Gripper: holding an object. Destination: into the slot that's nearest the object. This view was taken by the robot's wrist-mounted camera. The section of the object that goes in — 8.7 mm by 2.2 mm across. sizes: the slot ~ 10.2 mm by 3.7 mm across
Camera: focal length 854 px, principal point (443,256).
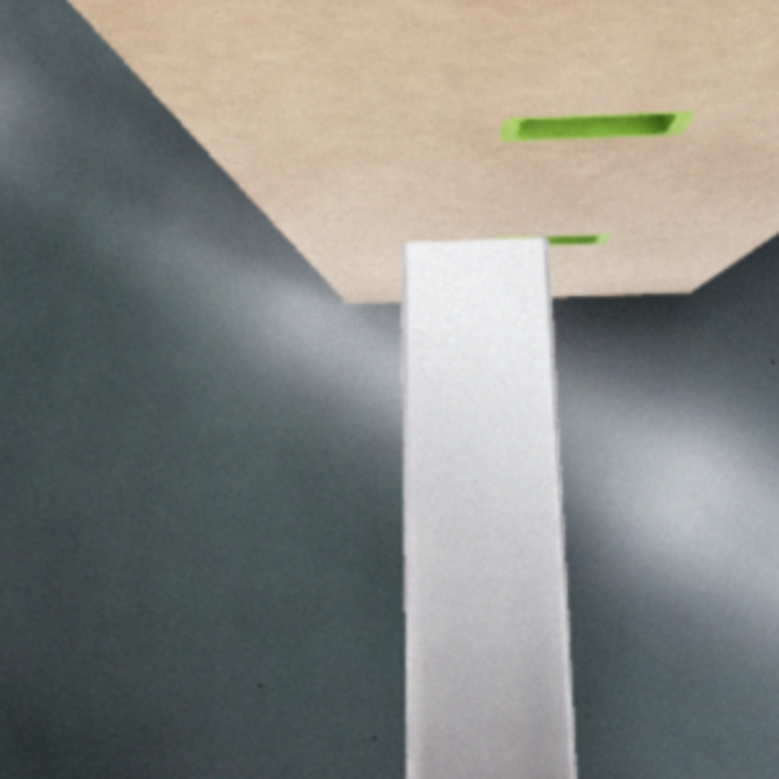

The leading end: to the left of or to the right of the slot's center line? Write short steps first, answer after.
Leading end at (475,242), slot at (595,127)
Gap along the axis ≈ 9.0 mm
Pushed straight in, it lands at (469,95)
Its miss has a component of 123.2 px to the left
Scale that way ≈ 15.9 px/mm
Offset = 123.2 / 15.9 = 7.7 mm
=> Left

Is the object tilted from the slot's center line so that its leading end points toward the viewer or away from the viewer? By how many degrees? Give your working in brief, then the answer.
If it were straight, the object would be seen about 77° from end-on
It's seen about 82° from end-on
Its back end leans 82 - 77 = 5° away from the viewer, so its leading end points toward the viewer
=> 5° toward

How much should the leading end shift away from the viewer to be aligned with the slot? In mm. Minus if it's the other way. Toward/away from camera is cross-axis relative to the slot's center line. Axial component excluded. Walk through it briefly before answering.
Leading end at (475,242), slot at (595,127)
Gap along the axis ≈ 9.0 mm
Pushed straight in, it lands at (469,95)
Its miss has a component of 40.0 px toward the viewer
Scale that way ≈ 5.82 px/mm
Offset = 40.0 / 5.82 = 6.9 mm
=> 6.9

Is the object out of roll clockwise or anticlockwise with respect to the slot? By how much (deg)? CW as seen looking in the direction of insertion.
2° anticlockwise
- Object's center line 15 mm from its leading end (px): (481,509)
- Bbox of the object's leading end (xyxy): [400, 237, 549, 246]
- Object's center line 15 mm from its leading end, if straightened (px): (485,512)
